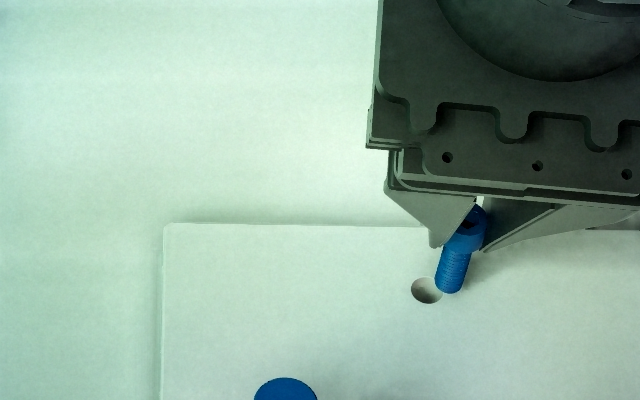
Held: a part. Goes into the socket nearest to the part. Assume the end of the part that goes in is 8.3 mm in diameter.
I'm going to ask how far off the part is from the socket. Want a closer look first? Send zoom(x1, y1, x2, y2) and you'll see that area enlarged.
zoom(390, 210, 510, 330)
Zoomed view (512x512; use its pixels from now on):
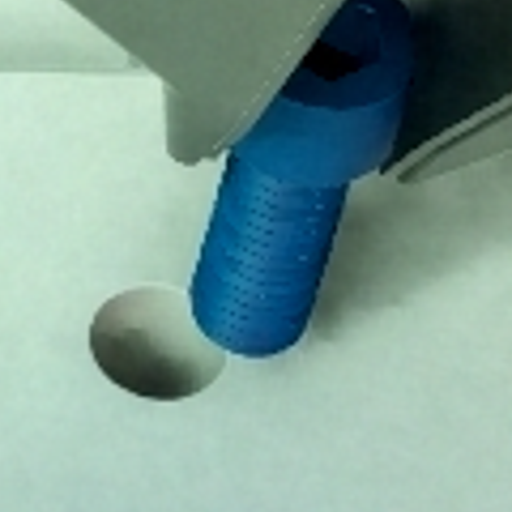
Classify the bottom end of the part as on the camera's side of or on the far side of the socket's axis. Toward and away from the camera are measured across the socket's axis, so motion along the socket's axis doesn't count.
far side
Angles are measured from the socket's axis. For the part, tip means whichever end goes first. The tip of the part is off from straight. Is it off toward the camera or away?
toward
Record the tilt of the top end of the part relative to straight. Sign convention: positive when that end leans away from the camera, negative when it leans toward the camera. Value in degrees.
4°
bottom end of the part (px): (248, 308)
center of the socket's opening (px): (158, 341)
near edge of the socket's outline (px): (145, 395)
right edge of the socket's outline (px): (225, 357)
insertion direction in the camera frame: [-0.08, 0.61, 0.79]
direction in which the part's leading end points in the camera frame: [-0.11, 0.66, 0.74]
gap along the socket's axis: 1.4 mm
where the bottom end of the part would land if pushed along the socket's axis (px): (245, 320)
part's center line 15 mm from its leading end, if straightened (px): (281, 176)
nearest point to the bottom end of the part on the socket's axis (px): (161, 329)
